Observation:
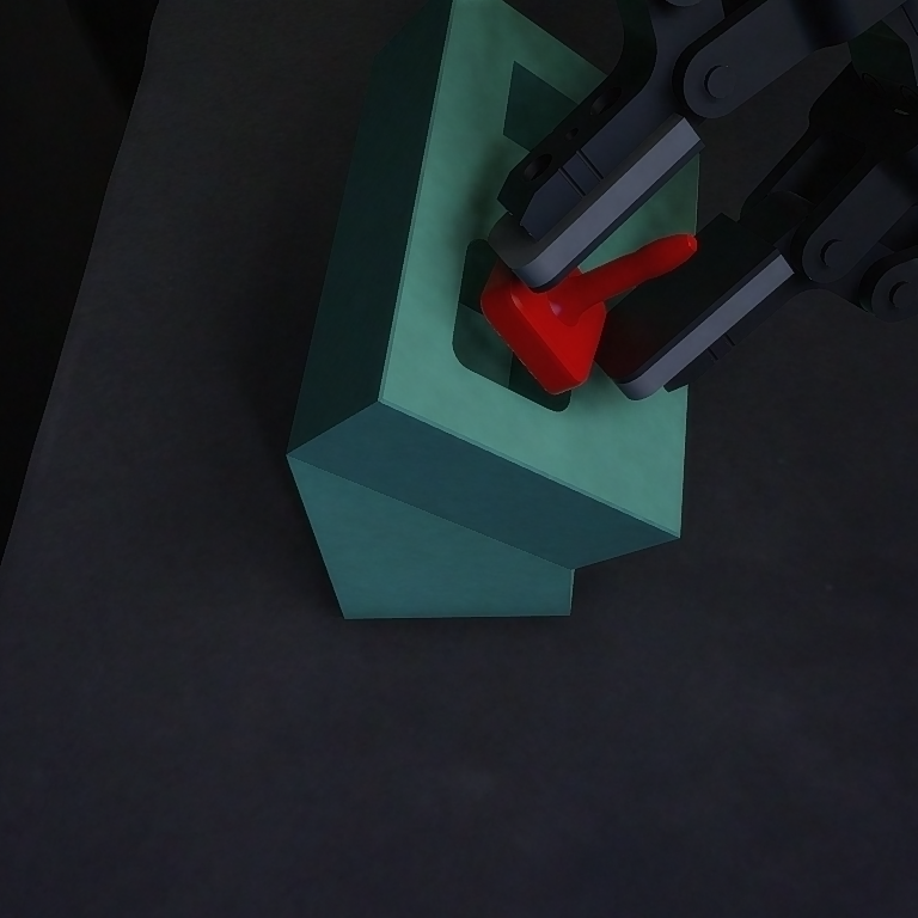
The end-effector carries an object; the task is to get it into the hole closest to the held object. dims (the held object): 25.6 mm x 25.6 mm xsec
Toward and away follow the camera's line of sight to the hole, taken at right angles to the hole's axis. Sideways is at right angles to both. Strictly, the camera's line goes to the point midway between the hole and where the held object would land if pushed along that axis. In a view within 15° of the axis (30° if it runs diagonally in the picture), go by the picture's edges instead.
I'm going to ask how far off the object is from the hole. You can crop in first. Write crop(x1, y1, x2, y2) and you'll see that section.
crop(390, 110, 820, 540)
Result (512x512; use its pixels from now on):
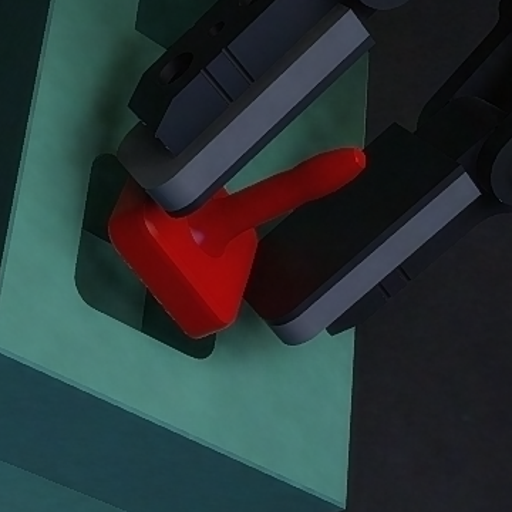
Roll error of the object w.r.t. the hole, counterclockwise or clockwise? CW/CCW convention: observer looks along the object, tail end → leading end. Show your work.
Across its leading end, its midline runs from (120, 186) to (211, 299)
Matched to the hole, that would run from (116, 205) to (214, 281)
So it's rolled about 19° clockwise
So: clockwise
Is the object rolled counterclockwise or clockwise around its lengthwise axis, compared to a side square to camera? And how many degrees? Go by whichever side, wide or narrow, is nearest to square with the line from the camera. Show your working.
Across its leading end, its midline runs from (120, 186) to (211, 299)
Square to the camera, that would run from (135, 172) to (199, 316)
So it's rolled about 27° counterclockwise
So: counterclockwise, 27°
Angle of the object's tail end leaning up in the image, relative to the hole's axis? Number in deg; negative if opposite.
-5
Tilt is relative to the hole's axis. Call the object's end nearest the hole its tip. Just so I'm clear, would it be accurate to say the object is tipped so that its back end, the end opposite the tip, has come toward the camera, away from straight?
No
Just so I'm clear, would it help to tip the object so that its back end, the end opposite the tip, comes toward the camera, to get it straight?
Yes
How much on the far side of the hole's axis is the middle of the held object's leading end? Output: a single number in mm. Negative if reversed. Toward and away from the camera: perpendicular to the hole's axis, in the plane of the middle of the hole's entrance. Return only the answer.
-0.5
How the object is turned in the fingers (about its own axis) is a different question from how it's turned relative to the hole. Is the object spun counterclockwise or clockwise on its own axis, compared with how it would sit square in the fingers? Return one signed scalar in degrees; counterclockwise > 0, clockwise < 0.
-7
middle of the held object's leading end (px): (167, 244)
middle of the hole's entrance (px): (154, 256)
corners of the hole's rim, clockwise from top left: (95, 143), (227, 219), (212, 367), (70, 297)
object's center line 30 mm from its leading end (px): (324, 173)
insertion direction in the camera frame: [-0.59, 0.27, 0.76]
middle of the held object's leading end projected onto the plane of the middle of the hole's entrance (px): (150, 254)
